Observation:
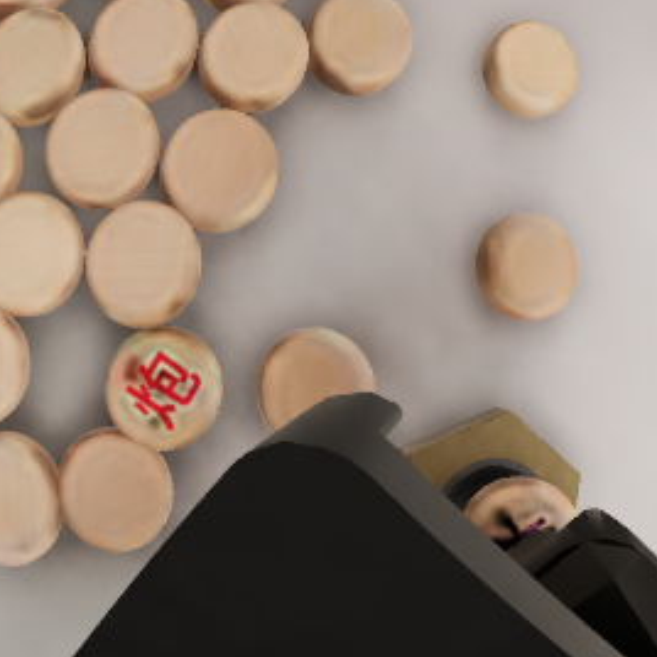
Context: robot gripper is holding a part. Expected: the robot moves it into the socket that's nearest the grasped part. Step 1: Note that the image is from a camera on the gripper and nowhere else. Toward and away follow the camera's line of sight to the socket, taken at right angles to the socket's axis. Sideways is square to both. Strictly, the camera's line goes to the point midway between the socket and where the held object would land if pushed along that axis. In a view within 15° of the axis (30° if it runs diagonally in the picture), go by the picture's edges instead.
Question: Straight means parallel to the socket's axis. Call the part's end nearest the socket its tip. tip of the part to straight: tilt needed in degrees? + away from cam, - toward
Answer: -15.6°

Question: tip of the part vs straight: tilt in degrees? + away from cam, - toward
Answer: +15.6°

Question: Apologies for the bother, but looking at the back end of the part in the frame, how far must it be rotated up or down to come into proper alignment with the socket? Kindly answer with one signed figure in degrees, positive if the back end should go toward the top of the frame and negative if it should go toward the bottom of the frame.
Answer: +7.6°

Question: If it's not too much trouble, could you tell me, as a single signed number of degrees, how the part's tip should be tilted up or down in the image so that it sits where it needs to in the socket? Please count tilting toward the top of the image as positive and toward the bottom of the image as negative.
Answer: -7.6°

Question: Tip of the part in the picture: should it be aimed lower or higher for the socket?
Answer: lower
